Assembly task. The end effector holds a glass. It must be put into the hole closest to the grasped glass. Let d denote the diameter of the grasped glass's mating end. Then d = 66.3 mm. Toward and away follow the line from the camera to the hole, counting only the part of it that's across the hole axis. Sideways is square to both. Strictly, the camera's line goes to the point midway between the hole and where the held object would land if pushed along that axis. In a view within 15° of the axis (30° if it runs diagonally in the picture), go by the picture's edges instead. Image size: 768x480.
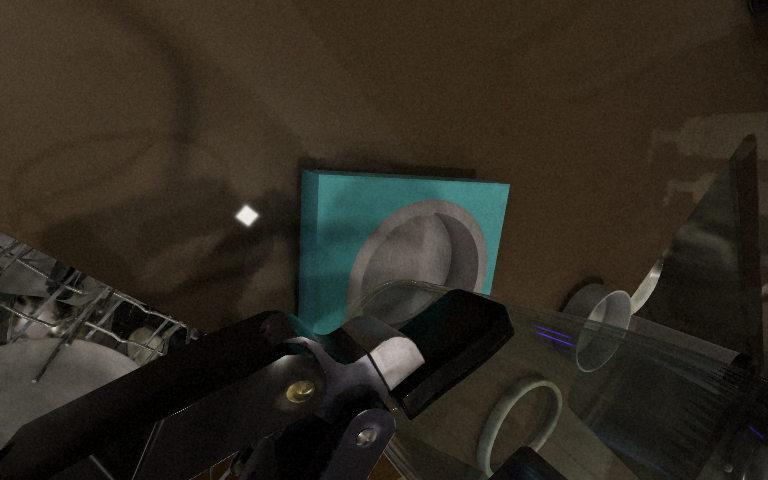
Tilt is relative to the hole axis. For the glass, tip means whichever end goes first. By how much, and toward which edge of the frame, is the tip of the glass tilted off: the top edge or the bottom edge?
10.7° toward the bottom edge

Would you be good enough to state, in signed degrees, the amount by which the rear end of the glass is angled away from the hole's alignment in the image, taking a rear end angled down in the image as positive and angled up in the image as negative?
-10.7°

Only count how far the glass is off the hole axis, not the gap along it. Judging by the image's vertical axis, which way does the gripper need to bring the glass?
Up

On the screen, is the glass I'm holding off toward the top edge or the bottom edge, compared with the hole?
bottom
